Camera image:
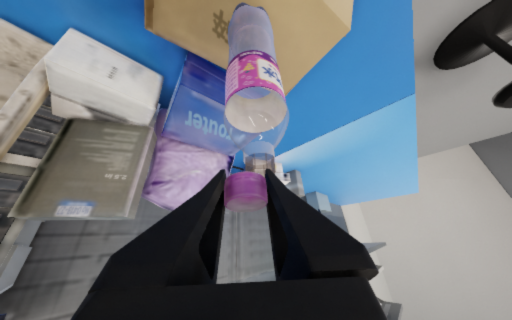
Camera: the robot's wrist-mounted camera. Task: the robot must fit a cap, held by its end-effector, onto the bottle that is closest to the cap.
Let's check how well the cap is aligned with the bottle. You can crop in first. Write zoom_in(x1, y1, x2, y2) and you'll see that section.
zoom_in(150, 110, 280, 240)
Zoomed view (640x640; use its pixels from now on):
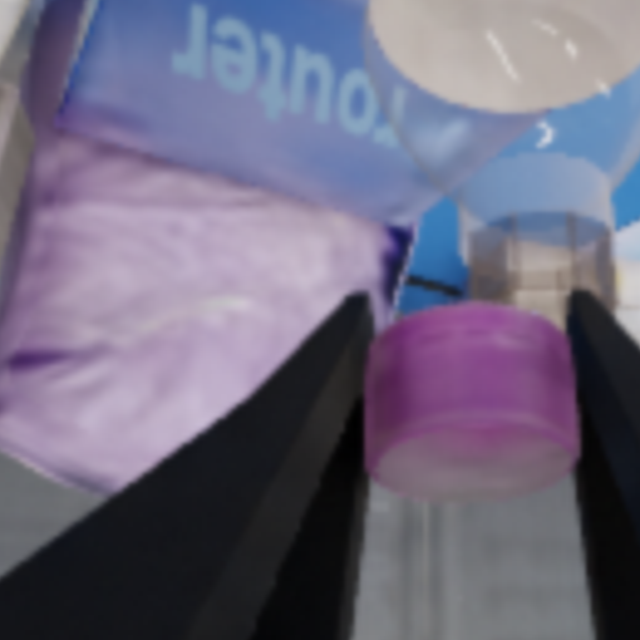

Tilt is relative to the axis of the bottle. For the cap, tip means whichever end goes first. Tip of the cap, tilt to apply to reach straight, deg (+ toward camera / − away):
11°

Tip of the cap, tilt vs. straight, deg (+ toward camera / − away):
-11°

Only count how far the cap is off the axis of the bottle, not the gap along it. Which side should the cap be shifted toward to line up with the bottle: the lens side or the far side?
the far side

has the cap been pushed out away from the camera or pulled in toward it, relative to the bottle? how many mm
pulled in toward the camera, 6.3 mm

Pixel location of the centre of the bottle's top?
[543, 315]

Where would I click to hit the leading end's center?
[470, 358]

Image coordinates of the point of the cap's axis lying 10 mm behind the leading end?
[472, 420]

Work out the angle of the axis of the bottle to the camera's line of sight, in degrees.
68

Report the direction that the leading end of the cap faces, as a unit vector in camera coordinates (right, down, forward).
[-0.07, -0.79, 0.61]

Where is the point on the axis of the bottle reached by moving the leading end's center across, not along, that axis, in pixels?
[547, 367]

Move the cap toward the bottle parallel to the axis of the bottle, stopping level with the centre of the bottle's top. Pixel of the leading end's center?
[468, 304]

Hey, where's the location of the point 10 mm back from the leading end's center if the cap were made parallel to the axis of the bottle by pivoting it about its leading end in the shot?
[472, 425]
